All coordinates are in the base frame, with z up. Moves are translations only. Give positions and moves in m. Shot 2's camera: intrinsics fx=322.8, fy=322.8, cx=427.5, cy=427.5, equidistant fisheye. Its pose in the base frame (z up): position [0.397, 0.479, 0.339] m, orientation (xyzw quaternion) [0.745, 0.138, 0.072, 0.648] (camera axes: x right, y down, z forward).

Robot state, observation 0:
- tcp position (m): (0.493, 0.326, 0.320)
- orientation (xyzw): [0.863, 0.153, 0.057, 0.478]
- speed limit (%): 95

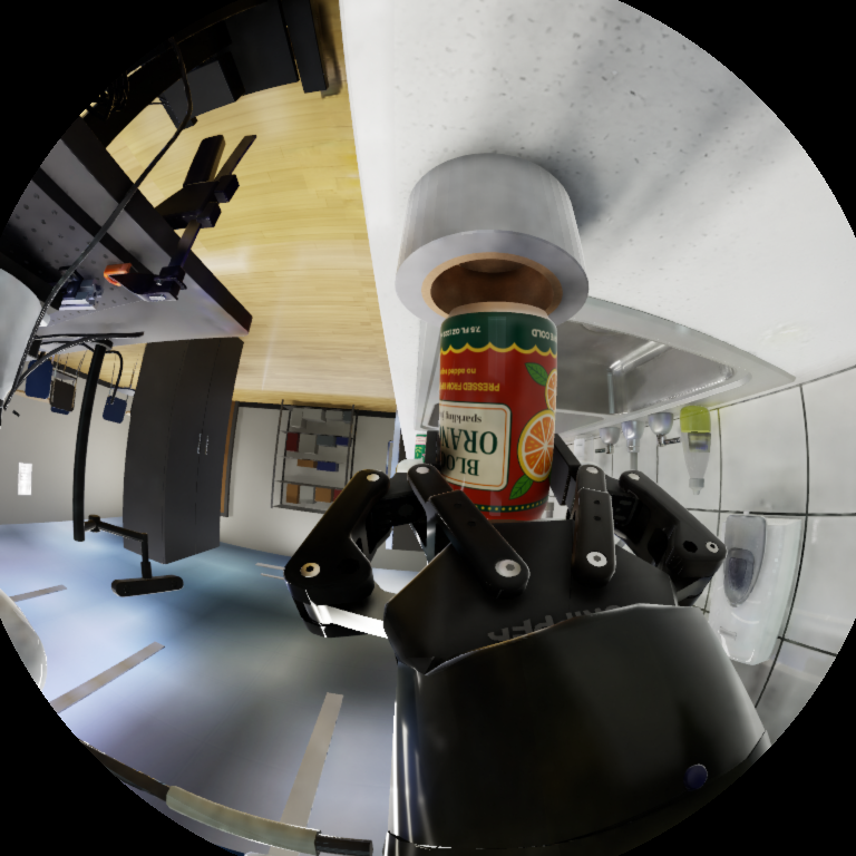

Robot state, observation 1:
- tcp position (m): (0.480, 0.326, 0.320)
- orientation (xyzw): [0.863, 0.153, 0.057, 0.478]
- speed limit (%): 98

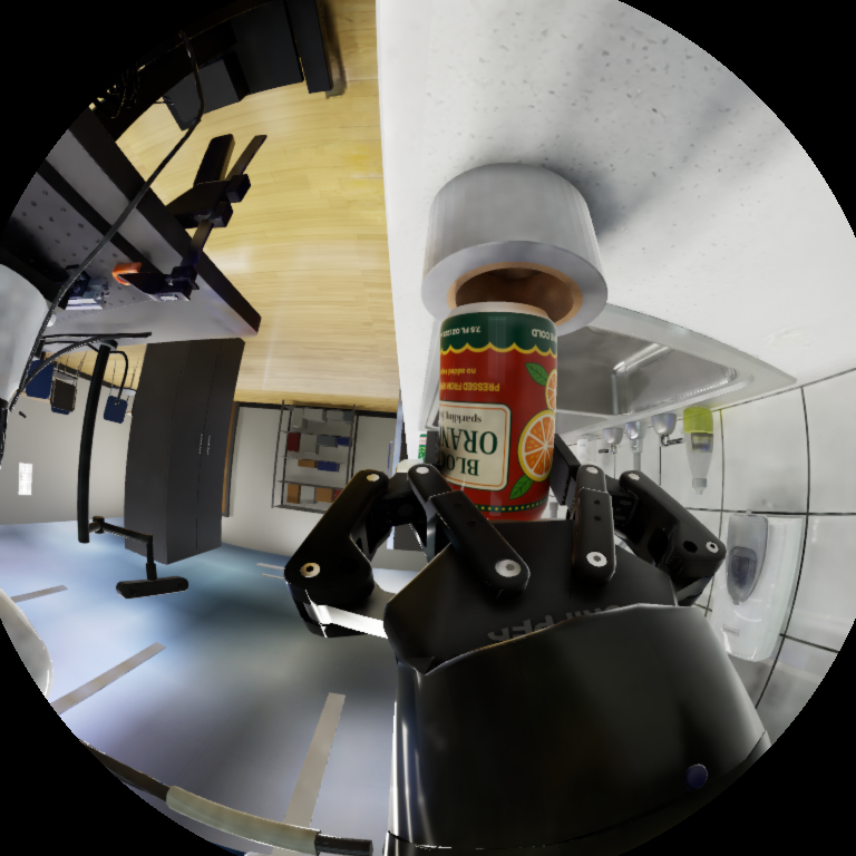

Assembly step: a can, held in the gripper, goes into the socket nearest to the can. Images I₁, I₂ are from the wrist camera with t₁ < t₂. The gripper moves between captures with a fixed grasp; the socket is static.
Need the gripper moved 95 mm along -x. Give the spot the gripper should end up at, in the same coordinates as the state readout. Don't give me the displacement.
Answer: (0.385, 0.326, 0.320)
